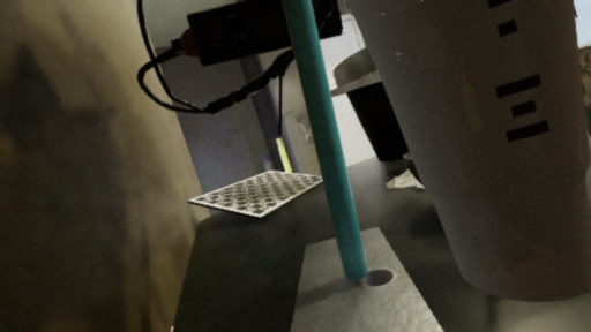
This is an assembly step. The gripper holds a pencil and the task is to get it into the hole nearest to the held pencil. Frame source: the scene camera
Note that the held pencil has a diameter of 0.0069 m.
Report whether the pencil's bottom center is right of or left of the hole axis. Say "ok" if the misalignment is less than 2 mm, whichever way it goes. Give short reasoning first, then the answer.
Bottom at (356, 274), hole at (377, 277)
Gap along the axis ≈ 1.3 mm
Pushed straight in, it lands at (357, 278)
Its miss has a component of 19.3 px left
Scale that way ≈ 3.58 px/mm
Offset = 19.3 / 3.58 = 5.4 mm
So: Left

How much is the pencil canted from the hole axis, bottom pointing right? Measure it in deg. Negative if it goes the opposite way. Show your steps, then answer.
Bottom at (356, 274)
50 mm back along its center line: (318, 100)
If it were straight, that would be at (304, 106)
The difference has a component of 15.1 px right
At about 3.76 px/mm, that's 15.1 / 3.76 = 4.0 mm
Its upper end leans asin(4.0 / 50) = 5° that way, so its bottom points left
So: -5

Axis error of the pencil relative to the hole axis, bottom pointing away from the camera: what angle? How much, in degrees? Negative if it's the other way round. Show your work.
If it were straight, the pencil would be seen about 62° from end-on
It's seen about 58° from end-on
Its upper end leans 62 - 58 = 4° towards the camera, so its bottom points away from the camera
So: 4

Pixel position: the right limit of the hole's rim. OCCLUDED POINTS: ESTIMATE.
(392, 273)

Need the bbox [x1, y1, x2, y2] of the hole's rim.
[362, 269, 393, 286]

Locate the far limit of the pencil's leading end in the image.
(354, 267)

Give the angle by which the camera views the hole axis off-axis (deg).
61 degrees
